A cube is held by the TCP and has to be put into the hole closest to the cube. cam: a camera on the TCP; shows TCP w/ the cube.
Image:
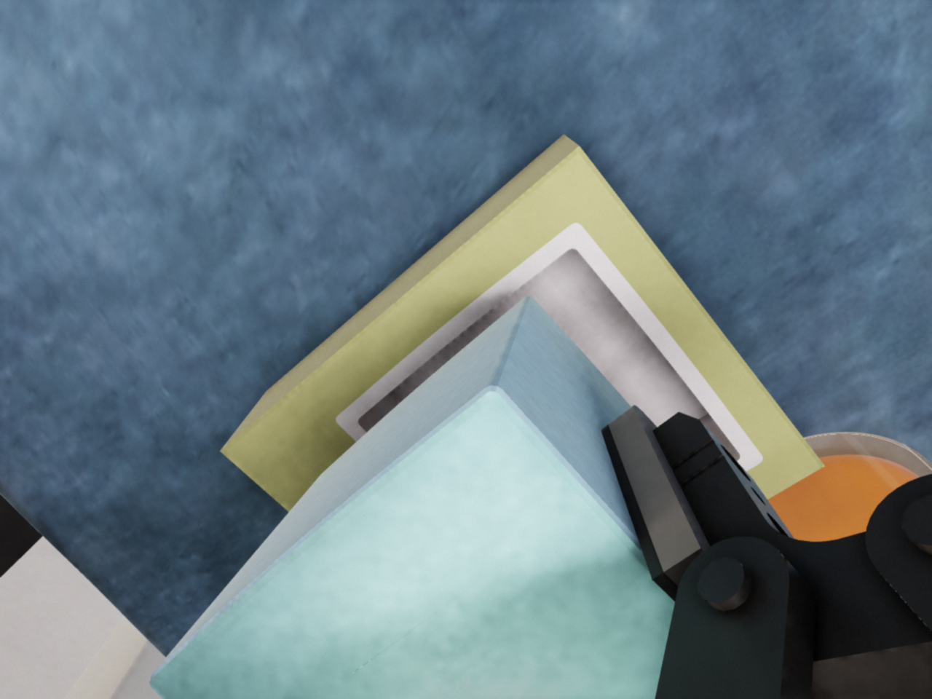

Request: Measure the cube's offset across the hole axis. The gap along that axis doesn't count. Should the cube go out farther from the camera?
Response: No
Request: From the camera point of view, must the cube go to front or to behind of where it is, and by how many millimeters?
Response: To front, 5.4 mm
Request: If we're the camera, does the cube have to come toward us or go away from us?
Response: toward us
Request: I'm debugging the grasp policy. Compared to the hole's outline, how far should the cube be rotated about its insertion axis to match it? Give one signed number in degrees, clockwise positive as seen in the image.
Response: 2.5°
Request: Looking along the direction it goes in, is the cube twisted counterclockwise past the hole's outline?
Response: Yes.
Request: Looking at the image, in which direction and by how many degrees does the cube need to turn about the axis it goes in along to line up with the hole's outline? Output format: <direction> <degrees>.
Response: clockwise 2.5
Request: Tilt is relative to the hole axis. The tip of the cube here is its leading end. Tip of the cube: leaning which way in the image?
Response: Right
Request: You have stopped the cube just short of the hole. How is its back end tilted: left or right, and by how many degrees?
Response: Left, 4.6°
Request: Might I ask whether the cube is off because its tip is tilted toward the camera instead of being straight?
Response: No
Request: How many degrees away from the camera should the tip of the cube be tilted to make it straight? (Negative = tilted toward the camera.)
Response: -8.1°
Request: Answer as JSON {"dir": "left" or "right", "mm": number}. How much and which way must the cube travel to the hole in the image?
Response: {"dir": "right", "mm": 9.1}
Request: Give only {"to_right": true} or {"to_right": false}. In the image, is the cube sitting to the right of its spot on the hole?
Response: {"to_right": false}
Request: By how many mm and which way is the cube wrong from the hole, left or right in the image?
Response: 9.1 mm left
